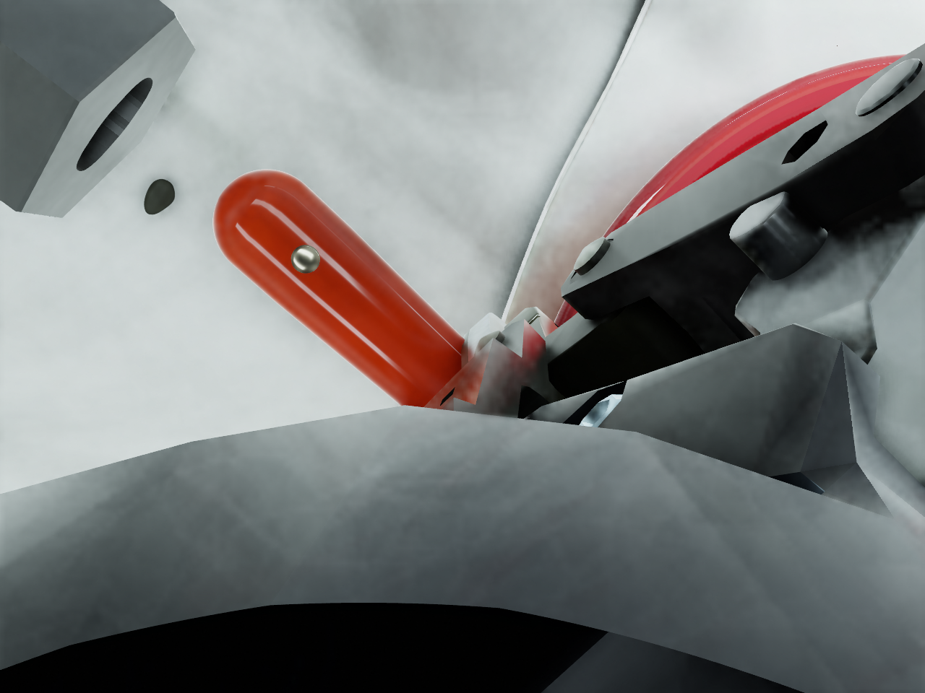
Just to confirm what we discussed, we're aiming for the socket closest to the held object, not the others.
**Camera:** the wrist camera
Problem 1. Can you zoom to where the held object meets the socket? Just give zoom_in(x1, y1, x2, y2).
zoom_in(30, 20, 560, 550)
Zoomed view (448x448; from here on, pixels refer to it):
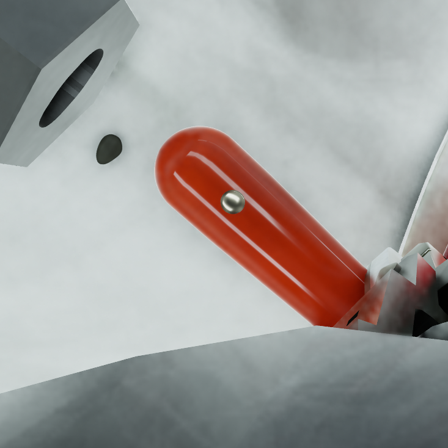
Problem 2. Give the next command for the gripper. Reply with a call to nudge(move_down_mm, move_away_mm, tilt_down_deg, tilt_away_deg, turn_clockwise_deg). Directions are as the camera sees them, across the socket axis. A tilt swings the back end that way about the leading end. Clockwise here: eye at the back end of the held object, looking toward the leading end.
nudge(3.1, 2.0, -4, -6, 0)
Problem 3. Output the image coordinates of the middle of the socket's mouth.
(71, 88)
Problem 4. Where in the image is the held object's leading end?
(166, 140)
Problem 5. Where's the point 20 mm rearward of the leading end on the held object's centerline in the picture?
(245, 211)
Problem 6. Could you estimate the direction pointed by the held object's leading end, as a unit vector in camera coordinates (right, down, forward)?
[-0.70, -0.65, -0.28]
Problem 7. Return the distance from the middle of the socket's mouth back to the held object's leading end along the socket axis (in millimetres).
19.4 mm
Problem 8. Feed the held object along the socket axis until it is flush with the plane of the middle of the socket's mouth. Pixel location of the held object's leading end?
(79, 73)
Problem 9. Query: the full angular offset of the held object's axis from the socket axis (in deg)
7°
